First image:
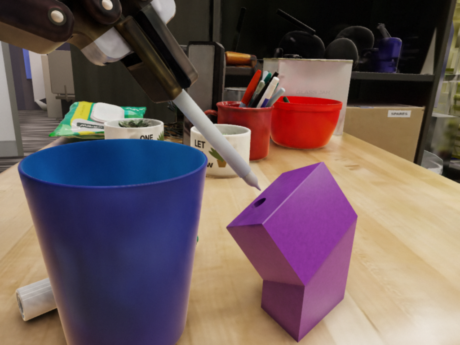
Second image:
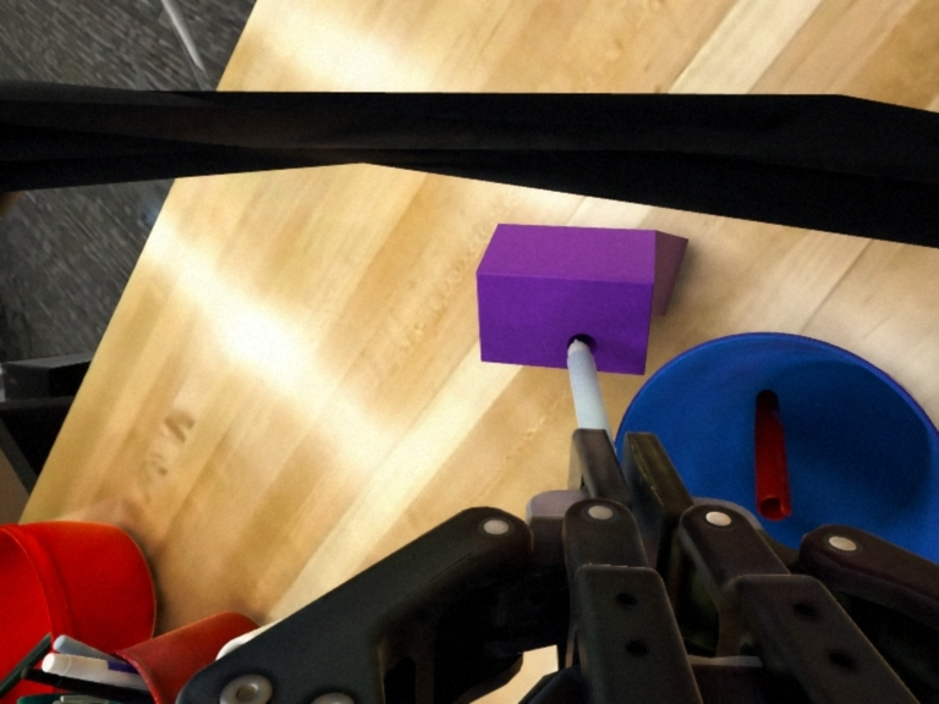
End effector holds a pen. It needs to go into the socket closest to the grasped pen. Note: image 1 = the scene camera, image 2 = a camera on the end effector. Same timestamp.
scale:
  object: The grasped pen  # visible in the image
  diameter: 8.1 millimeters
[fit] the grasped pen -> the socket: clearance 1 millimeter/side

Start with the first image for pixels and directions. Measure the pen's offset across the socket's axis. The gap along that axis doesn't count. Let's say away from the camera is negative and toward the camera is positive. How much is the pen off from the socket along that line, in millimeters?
+4.9 mm

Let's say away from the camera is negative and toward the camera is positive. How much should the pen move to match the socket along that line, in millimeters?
-4.9 mm

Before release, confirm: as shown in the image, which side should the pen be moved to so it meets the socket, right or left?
Left

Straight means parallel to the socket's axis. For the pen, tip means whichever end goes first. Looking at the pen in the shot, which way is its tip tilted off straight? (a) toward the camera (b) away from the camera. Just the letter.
b

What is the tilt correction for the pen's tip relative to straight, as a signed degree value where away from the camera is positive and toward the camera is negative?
-10.4°

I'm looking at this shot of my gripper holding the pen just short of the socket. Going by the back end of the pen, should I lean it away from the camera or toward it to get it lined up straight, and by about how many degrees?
Away from the camera, 10.4°

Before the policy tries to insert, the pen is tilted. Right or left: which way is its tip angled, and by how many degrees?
Right, 6.3 degrees

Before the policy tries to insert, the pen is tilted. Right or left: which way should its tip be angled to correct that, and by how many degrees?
Left, 6.3 degrees

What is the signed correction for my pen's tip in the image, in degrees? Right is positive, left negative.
-6.3°
